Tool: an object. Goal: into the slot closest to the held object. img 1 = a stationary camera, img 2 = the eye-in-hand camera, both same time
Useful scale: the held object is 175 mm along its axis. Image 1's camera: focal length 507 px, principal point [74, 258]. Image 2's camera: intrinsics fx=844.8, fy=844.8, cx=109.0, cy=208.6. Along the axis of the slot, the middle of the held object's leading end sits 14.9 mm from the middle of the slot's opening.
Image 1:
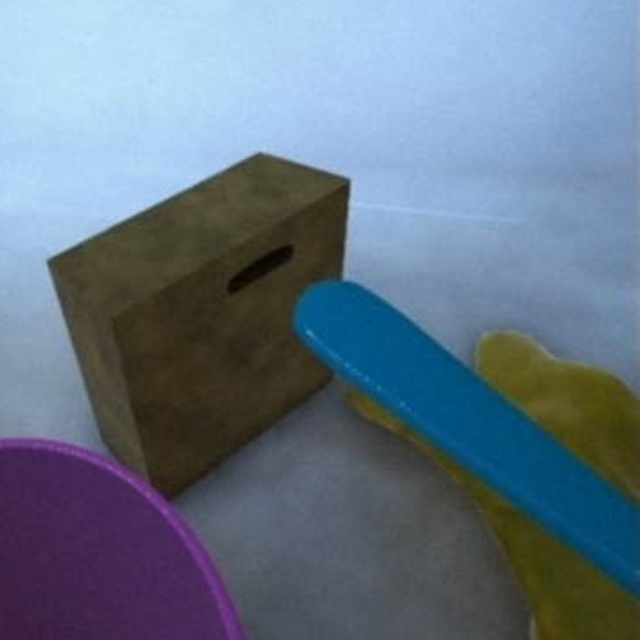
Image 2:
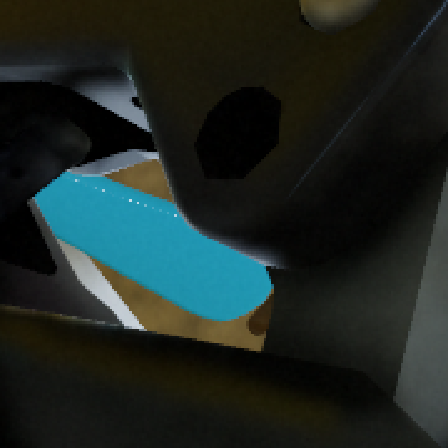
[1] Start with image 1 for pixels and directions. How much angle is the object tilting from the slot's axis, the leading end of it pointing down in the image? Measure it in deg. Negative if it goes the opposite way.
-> -10.1
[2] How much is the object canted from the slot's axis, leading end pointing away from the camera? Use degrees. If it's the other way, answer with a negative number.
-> -14.3
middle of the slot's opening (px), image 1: [261, 267]
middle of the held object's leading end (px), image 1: [307, 291]
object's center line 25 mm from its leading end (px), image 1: [400, 363]
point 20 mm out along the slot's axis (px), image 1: [325, 301]
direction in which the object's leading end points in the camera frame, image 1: [-0.56, -0.60, 0.57]
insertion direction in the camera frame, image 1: [-0.49, -0.39, 0.78]
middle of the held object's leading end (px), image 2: [261, 294]
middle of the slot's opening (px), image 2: [283, 299]
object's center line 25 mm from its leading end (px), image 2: [191, 262]
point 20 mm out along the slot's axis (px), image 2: [250, 291]
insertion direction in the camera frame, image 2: [0.56, 0.19, 0.81]
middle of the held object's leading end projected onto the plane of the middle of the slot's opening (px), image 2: [285, 300]
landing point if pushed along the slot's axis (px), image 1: [260, 266]
